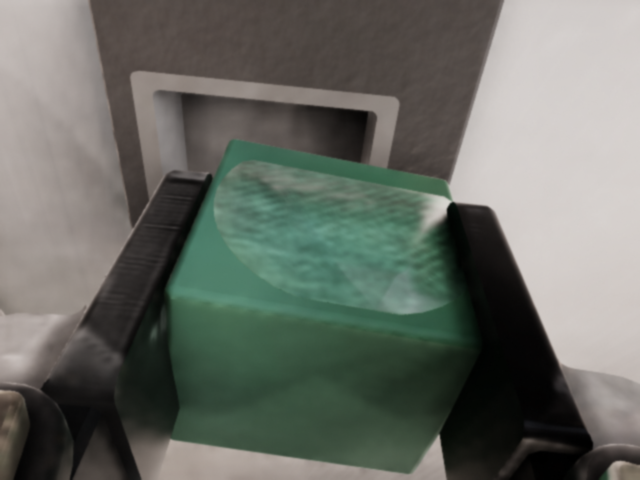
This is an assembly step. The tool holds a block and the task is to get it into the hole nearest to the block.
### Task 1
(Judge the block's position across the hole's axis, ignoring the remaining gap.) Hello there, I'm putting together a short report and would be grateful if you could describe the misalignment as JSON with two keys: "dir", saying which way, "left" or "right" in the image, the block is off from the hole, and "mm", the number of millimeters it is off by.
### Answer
{"dir": "right", "mm": 13.0}

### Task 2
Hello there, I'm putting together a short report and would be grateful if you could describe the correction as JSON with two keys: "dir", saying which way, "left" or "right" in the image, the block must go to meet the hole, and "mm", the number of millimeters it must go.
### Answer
{"dir": "left", "mm": 13.0}

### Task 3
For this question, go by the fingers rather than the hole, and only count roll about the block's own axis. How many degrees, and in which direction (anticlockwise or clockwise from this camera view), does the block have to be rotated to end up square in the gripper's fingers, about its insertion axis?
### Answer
5°, anticlockwise

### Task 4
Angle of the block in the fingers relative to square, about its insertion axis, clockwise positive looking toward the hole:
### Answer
+5°

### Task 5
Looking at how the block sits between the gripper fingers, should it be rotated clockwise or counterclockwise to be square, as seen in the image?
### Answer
Counterclockwise

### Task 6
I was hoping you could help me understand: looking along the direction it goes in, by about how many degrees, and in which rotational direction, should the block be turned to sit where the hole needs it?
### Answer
6° counterclockwise

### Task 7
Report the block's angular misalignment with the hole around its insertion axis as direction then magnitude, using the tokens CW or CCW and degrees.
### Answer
CW 6

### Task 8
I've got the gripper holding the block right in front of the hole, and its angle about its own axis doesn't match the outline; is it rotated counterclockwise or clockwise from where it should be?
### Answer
It's rotated 6° clockwise from where it should be.
